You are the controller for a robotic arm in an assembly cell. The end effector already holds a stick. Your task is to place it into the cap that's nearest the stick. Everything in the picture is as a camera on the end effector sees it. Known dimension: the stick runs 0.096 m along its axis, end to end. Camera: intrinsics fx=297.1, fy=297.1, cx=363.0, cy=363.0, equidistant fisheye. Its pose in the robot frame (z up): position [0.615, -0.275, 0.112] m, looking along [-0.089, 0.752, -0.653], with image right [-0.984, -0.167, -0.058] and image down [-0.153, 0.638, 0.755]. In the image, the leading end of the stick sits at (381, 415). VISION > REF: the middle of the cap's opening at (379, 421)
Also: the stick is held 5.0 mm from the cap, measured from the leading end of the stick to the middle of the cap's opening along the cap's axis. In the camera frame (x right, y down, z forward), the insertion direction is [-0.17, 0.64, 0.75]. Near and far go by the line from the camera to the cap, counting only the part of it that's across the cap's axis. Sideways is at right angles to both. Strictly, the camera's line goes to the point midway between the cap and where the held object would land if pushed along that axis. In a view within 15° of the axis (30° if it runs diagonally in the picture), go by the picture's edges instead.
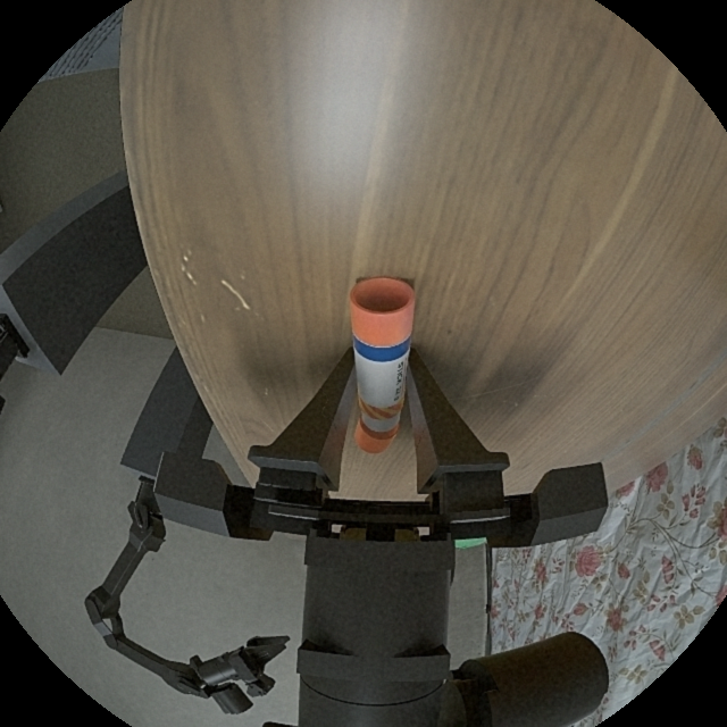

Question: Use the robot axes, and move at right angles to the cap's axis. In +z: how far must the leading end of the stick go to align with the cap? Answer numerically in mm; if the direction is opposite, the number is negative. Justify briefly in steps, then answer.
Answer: Move right ≈ 0.9 mm, along [-0.95, 0.00, 0.32]
Move away from the camera ≈ -1.4 mm, along [-0.32, 0.00, -0.95]
z: 0.9 × 0.32 + -1.4 × -0.95 = 1.6 mm
=> 1.6

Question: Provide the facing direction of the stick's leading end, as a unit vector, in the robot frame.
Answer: [-0.21, 0.98, -0.01]

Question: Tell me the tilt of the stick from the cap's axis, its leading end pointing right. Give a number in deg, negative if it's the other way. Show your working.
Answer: Leading end at (381, 415)
50 mm back along its center line: (381, 366)
If it were straight, that would be at (401, 366)
The difference has a component of 18.3 px left
At about 1.93 px/mm, that's 18.3 / 1.93 = 9.5 mm
Its tail end leans asin(9.5 / 50) = 11° that way, so its leading end points right
=> 11

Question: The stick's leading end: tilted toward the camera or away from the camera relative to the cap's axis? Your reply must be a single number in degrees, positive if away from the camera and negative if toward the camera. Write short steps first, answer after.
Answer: Leading end at (381, 415)
50 mm back along its center line: (381, 366)
If it were straight, that would be at (401, 366)
The difference has a component of 5.6 px toward the camera
At about 1.43 px/mm, that's 5.6 / 1.43 = 3.9 mm
Its tail end leans asin(3.9 / 50) = 4° that way, so its leading end points away from the camera
=> 4
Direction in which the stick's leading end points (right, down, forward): [0.04, 0.65, 0.76]
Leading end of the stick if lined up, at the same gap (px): (381, 417)
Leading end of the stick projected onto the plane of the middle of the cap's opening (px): (379, 419)
